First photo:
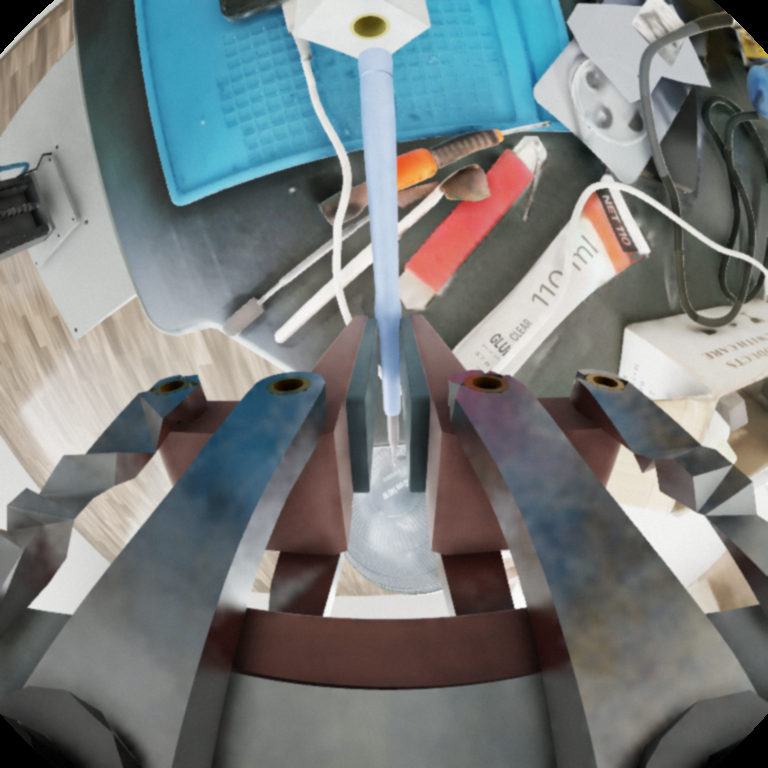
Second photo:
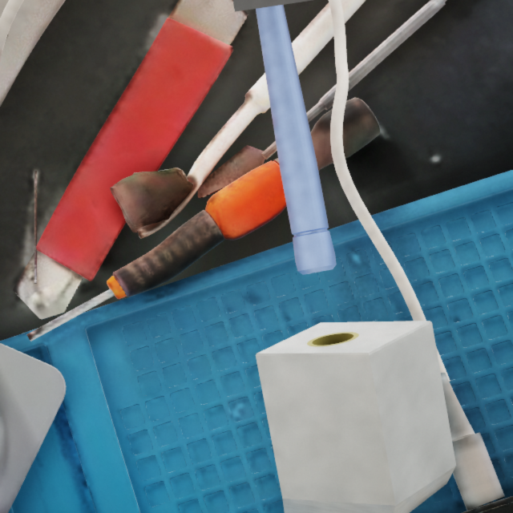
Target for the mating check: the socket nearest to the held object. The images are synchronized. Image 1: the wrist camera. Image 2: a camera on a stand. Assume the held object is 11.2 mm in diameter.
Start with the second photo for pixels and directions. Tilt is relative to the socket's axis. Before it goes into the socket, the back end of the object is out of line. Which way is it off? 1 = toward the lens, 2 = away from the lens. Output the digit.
2
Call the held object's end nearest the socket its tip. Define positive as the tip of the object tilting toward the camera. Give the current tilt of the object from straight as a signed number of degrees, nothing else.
11
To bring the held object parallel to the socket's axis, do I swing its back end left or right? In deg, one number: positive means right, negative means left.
0
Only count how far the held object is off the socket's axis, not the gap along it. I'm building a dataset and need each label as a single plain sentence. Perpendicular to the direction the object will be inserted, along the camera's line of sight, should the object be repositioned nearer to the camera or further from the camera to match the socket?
It should be repositioned further from the camera.
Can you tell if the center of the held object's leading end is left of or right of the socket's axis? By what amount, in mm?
left, 0.8 mm
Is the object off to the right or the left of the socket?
It's off to the left.
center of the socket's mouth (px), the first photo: (369, 26)
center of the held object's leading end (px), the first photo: (374, 53)
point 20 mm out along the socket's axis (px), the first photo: (372, 59)
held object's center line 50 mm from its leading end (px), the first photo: (382, 184)
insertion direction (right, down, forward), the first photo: [-0.05, -0.99, -0.14]
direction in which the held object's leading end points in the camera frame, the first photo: [-0.05, -0.94, -0.33]
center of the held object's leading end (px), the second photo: (317, 272)
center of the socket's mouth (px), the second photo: (332, 339)
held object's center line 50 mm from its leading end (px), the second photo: (285, 94)
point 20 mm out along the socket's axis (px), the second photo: (320, 270)
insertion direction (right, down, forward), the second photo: [0.18, 0.97, 0.17]
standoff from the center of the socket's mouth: 20.2 mm
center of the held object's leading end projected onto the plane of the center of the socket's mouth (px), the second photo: (330, 342)
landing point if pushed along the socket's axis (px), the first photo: (372, 20)
